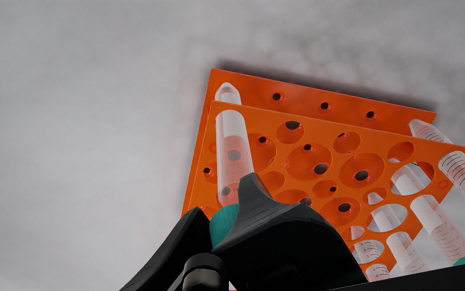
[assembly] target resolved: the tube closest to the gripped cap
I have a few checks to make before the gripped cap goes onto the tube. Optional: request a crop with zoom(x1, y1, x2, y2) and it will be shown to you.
zoom(180, 170, 290, 280)
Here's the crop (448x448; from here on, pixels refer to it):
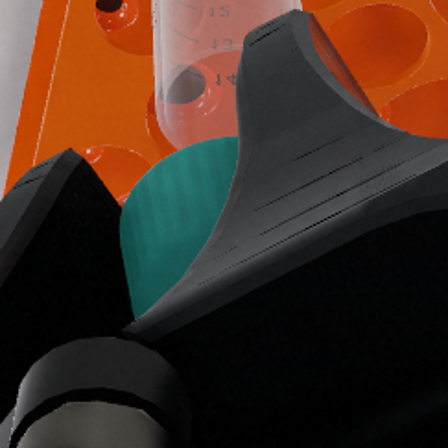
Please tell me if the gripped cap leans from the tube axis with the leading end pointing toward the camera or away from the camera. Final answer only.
Away
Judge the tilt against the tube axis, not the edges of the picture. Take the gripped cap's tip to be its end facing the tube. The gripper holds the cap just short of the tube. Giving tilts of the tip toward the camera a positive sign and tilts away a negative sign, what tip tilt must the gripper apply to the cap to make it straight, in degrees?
+2°
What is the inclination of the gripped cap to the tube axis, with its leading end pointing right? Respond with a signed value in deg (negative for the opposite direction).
-5
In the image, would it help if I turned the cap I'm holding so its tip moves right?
Yes
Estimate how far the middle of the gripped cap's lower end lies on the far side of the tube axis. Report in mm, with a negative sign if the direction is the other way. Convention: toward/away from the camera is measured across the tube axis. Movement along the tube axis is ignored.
2
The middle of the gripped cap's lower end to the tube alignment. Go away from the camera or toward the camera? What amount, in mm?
Toward, 2 mm
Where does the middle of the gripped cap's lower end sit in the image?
(229, 219)
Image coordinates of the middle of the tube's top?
(237, 107)
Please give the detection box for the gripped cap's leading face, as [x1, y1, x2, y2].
[118, 133, 336, 298]
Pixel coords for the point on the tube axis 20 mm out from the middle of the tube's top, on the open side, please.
(251, 254)
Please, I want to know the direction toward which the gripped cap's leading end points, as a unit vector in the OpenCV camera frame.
[-0.13, -0.52, 0.85]
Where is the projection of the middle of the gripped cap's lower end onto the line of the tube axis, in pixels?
(246, 202)
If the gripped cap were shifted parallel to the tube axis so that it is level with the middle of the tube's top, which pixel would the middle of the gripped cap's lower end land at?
(220, 123)
